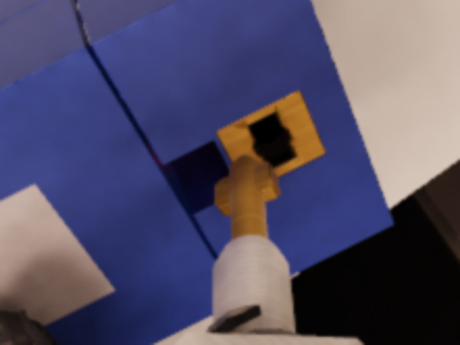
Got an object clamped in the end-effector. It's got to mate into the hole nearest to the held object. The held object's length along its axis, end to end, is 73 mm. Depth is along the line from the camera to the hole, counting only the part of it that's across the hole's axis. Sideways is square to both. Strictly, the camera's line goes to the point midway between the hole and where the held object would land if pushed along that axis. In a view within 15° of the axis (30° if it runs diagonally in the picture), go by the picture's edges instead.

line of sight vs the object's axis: 37°
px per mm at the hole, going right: 5.1
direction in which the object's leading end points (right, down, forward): [-0.03, -0.60, 0.80]

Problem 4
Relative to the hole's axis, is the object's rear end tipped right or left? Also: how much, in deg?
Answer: left, 14°

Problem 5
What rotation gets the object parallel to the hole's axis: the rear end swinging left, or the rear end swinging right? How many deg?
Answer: right, 14°

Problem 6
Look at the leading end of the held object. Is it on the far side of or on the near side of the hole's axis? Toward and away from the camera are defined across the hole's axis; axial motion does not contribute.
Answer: near side

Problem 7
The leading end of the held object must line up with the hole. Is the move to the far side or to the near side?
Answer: far side
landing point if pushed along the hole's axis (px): (230, 130)
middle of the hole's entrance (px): (272, 143)
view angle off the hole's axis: 41°
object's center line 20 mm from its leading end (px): (249, 233)
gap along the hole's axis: 9.7 mm
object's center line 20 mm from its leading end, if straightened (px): (280, 231)

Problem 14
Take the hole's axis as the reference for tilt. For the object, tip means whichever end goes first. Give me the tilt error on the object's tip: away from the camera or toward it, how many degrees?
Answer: Away from the camera, 6°
